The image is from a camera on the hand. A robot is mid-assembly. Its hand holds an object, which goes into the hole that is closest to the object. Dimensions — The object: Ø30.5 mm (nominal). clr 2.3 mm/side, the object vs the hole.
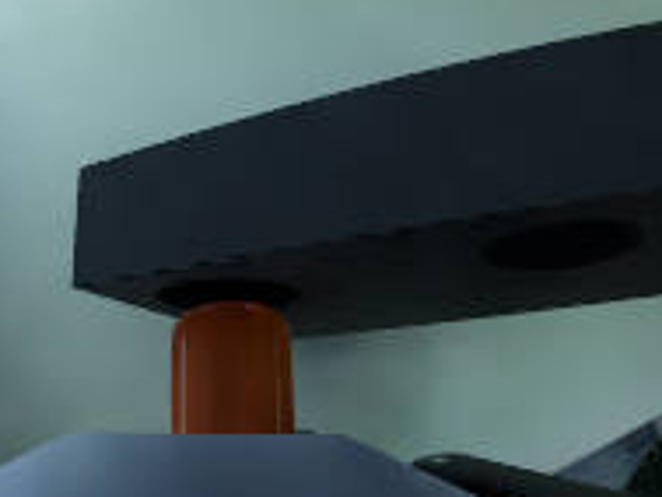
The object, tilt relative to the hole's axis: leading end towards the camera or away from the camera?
away
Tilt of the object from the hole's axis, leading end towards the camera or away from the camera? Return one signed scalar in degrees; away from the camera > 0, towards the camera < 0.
11.2
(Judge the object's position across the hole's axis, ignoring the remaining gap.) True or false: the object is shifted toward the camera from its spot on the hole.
False
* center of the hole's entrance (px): (229, 296)
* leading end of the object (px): (230, 319)
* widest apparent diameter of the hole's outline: 144 px
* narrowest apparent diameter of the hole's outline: 33 px
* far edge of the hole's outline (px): (229, 311)
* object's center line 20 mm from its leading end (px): (232, 393)
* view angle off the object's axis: 67.4°
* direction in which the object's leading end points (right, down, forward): [-0.01, -0.91, 0.42]
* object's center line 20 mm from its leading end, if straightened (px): (230, 396)
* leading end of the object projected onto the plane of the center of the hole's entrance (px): (230, 306)
